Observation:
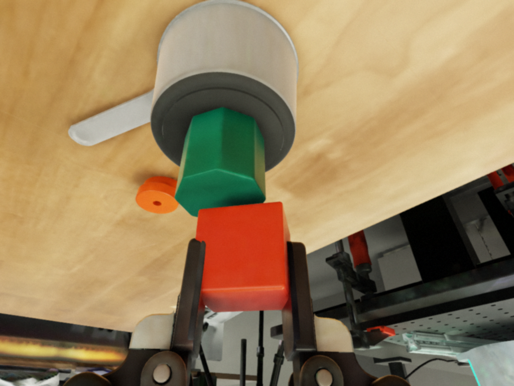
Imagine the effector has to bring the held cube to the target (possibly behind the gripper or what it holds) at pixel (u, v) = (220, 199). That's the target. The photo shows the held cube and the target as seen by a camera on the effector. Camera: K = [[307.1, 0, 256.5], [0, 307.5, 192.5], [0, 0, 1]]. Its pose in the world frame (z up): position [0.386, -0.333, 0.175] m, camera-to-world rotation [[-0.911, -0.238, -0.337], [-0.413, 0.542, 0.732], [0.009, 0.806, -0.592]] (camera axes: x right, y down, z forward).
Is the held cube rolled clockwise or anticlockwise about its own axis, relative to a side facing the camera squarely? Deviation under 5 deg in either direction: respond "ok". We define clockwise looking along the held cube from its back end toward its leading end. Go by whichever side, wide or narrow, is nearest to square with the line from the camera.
Anticlockwise
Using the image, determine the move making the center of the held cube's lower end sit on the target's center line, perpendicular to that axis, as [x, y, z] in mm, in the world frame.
[10.9, 4.3, 0.0]
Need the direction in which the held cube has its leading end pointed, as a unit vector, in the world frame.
[0.00, -0.04, -1.00]
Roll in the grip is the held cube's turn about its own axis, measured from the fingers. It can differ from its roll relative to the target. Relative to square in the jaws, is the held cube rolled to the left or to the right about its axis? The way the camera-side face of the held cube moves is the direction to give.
Left
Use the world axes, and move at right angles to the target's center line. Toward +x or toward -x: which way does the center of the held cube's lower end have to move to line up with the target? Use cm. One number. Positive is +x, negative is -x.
1.1
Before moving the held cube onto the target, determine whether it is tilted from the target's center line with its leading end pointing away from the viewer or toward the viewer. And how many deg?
Toward, 2 deg
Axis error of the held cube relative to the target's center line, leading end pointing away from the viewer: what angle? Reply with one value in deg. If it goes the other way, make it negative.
-2
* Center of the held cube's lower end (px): (247, 221)
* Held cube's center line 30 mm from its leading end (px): (245, 294)
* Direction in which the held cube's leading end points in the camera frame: [0.01, -0.83, 0.56]
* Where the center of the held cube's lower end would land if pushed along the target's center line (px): (247, 200)
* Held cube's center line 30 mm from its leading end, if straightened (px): (246, 293)
